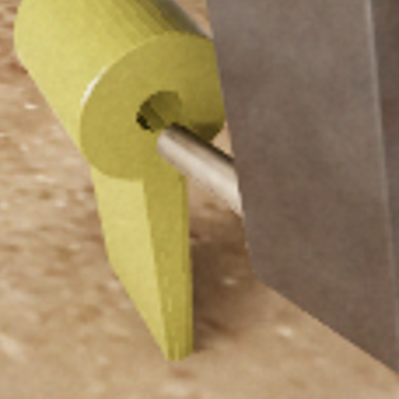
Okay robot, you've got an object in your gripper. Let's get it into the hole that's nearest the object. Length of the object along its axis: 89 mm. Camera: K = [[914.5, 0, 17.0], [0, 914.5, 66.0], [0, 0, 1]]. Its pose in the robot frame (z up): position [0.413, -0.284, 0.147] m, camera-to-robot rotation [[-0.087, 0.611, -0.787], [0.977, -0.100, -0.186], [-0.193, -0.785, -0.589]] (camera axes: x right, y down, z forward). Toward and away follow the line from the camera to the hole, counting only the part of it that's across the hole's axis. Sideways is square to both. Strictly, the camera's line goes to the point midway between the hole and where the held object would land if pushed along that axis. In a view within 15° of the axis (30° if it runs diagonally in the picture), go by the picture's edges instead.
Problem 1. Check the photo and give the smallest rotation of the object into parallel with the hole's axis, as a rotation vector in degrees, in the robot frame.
[-2, 4, -12]
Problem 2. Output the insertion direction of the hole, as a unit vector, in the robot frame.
[-0.91, -0.42, 0.00]
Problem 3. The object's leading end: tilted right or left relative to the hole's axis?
left
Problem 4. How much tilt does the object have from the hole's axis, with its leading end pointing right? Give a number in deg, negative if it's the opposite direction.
-13
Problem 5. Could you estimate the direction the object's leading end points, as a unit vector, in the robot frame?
[-0.80, -0.59, -0.08]
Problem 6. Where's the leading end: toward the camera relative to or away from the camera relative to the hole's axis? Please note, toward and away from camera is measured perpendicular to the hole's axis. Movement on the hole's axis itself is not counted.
away
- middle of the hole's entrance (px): [159, 111]
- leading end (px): [170, 140]
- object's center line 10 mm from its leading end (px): [215, 171]
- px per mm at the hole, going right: 6.9
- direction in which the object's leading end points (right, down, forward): [-0.49, -0.37, 0.79]
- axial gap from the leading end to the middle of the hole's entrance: 1.3 mm
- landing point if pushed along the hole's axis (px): [166, 135]
